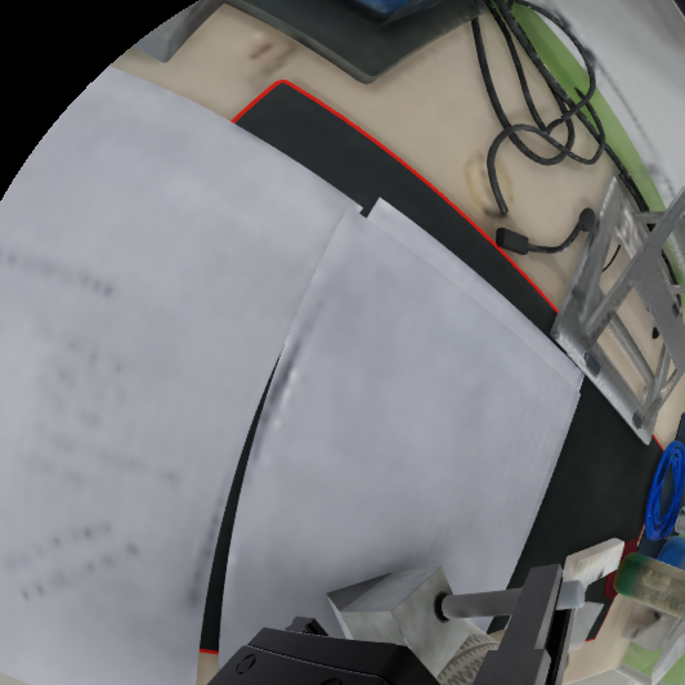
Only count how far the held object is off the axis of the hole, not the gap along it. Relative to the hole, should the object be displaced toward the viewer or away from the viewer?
Away from the viewer
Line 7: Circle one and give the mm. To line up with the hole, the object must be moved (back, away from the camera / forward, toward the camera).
Back, away from the camera, 3.8 mm
